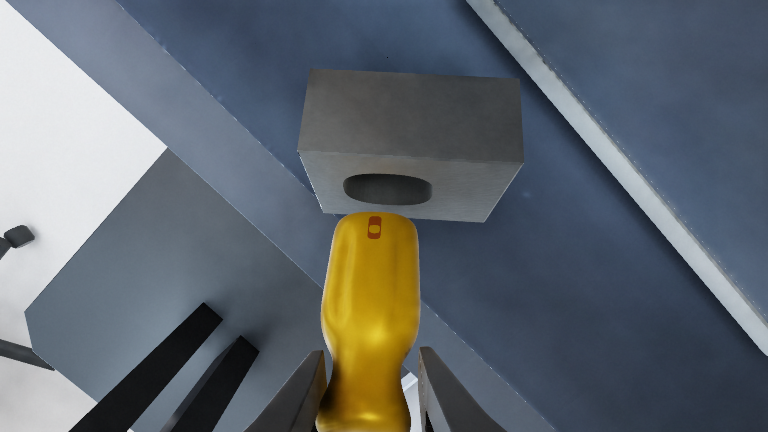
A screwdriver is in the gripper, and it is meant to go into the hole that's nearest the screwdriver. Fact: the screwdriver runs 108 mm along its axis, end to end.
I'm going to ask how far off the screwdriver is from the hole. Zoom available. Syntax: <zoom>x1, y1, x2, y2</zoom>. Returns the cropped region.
<zoom>120, 42, 510, 432</zoom>
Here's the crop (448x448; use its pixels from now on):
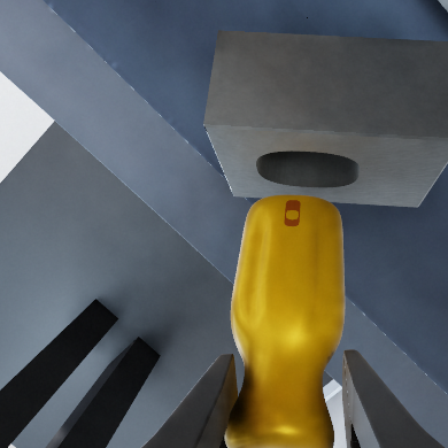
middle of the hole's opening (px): (307, 170)
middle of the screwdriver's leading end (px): (295, 216)
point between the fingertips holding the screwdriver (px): (289, 373)
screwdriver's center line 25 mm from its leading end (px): (289, 291)
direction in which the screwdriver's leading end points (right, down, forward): [0.04, -0.73, 0.68]
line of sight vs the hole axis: 66°
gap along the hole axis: 10.2 mm
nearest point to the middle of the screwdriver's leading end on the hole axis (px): (305, 206)
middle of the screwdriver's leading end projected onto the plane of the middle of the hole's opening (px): (297, 183)
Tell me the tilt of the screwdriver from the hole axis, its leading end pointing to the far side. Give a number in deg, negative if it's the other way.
+23
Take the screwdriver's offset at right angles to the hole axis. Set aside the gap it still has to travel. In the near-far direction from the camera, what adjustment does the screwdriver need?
Move it nearer the camera.
